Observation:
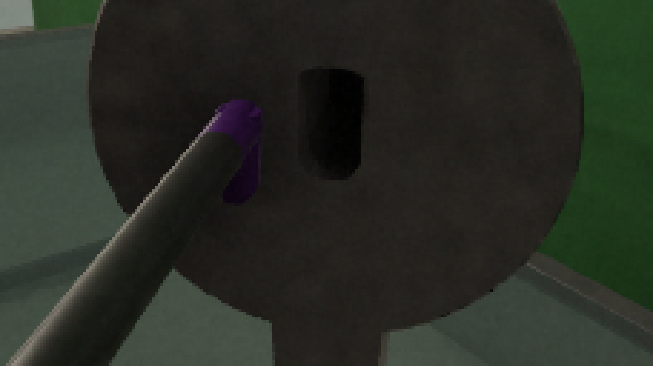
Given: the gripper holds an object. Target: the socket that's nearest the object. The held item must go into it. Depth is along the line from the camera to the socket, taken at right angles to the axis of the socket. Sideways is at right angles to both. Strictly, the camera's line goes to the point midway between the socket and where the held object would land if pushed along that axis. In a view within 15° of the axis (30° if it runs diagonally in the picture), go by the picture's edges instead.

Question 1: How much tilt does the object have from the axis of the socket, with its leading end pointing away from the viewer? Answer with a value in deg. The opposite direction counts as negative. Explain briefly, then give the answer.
If it were straight, the object would be seen about 28° from end-on
It's seen about 28° from end-on
Its back end leans 28 - 28 = 0°
So: 0
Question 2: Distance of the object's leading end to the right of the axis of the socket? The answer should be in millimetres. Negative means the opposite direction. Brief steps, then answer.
Leading end at (243, 145), socket at (330, 125)
Gap along the axis ≈ 6.3 mm
Pushed straight in, it lands at (256, 125)
Its miss has a component of 63.4 px to the left
Scale that way ≈ 8.09 px/mm
Offset = 63.4 / 8.09 = 7.8 mm
So: -7.8
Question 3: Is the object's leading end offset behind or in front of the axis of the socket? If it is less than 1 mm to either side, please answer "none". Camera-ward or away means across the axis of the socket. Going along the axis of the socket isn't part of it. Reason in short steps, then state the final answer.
Leading end at (243, 145), socket at (330, 125)
Gap along the axis ≈ 6.3 mm
Pushed straight in, it lands at (256, 125)
Its miss has a component of 36.6 px away from the viewer
Scale that way ≈ 7.32 px/mm
Offset = 36.6 / 7.32 = 5.0 mm
So: behind
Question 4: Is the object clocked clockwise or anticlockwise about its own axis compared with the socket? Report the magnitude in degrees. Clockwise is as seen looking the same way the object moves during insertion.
clockwise, 3°
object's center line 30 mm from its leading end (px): (147, 283)
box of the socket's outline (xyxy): [298, 67, 363, 180]
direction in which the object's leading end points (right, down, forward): [0.08, -0.35, 0.93]
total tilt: 0°
